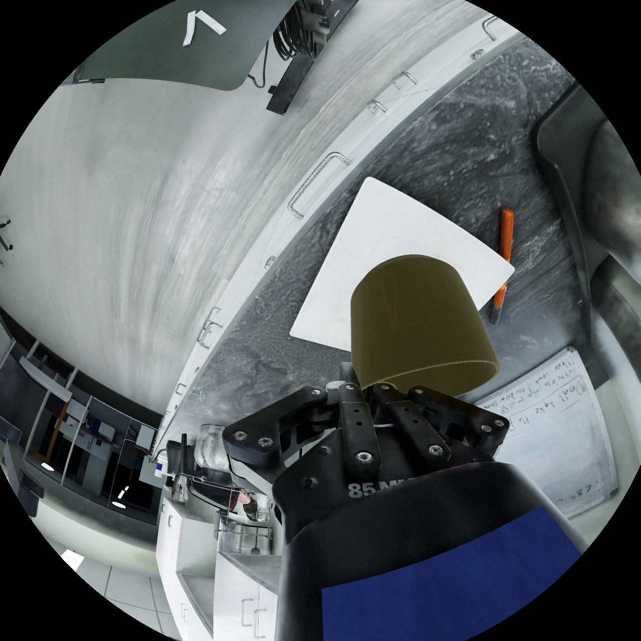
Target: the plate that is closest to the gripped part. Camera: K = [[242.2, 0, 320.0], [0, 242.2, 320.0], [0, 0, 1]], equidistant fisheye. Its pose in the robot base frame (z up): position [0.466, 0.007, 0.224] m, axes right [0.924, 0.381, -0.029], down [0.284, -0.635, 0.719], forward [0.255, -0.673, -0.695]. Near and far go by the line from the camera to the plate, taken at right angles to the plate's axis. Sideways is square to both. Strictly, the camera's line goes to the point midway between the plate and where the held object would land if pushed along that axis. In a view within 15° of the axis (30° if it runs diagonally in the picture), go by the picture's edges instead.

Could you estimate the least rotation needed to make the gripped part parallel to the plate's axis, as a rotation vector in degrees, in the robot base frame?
[-10, -6, 0]
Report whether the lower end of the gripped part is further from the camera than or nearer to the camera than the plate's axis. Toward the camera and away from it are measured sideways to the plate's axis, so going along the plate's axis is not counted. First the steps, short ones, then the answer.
Leading end at (404, 287), plate at (407, 299)
Gap along the axis ≈ 11.2 mm
Pushed straight in, it lands at (401, 279)
Its miss has a component of 21.1 px nearer to the camera
Scale that way ≈ 0.79 px/mm
Offset = 21.1 / 0.79 = 26.7 mm
So: nearer
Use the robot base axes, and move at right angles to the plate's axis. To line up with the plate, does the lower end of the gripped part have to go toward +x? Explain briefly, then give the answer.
Move to the right ≈ -1.2 mm, along [0.63, 0.78, 0.00]
Move further from the camera ≈ 26.8 mm, along [0.78, -0.63, 0.00]
x: -1.2 × 0.63 + 26.8 × 0.78 = 20.1 mm
So: yes
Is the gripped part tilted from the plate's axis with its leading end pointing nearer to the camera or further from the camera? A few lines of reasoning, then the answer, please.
Leading end at (404, 287)
50 mm back along its center line: (417, 337)
If it were straight, that would be at (418, 329)
The difference has a component of 7.9 px further from the camera
At about 0.81 px/mm, that's 7.9 / 0.81 = 9.8 mm
Its back end leans asin(9.8 / 50) = 11° that way, so its leading end points nearer to the camera
So: nearer
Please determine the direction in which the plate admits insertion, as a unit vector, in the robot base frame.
[0.00, 0.00, -1.00]
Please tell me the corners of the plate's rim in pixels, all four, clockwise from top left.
(376, 180), (511, 271), (417, 363), (296, 330)
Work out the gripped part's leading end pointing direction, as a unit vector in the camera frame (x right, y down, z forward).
[-0.01, -0.84, 0.53]
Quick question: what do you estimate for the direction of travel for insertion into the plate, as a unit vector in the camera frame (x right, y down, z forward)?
[0.03, -0.72, 0.69]
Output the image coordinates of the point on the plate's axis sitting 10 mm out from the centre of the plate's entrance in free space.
(410, 306)
